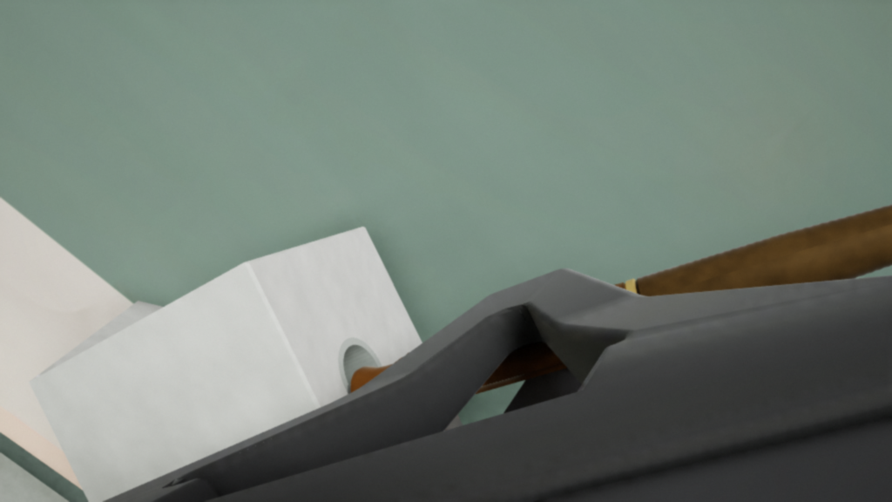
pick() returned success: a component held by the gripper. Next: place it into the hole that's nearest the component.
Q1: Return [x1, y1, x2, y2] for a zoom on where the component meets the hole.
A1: [270, 192, 580, 502]
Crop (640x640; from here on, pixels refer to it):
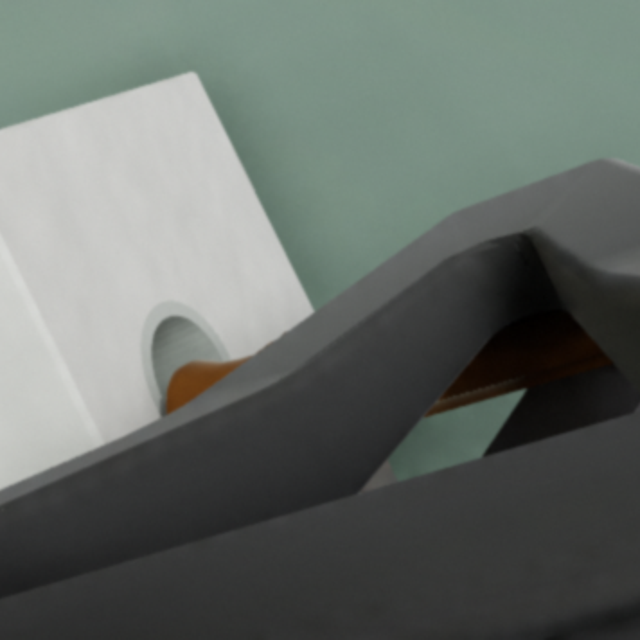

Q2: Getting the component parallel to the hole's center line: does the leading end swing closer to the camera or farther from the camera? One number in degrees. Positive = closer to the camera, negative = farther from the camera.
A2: 0

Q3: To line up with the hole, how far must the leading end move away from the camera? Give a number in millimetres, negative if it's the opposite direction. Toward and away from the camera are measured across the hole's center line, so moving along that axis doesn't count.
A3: +4.3

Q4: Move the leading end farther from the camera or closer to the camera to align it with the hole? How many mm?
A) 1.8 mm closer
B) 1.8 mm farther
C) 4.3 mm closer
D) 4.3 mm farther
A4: D

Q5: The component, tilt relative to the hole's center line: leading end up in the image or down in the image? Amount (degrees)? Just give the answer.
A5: Up, 5°

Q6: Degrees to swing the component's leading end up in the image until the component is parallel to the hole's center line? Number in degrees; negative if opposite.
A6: -5
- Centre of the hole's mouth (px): (193, 377)
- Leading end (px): (196, 421)
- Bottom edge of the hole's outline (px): (217, 439)
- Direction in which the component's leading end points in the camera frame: [-0.87, 0.33, 0.37]
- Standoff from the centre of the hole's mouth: 1.4 mm
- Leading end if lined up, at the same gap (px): (206, 371)
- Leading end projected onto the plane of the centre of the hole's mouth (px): (183, 426)
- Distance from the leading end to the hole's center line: 5.5 mm
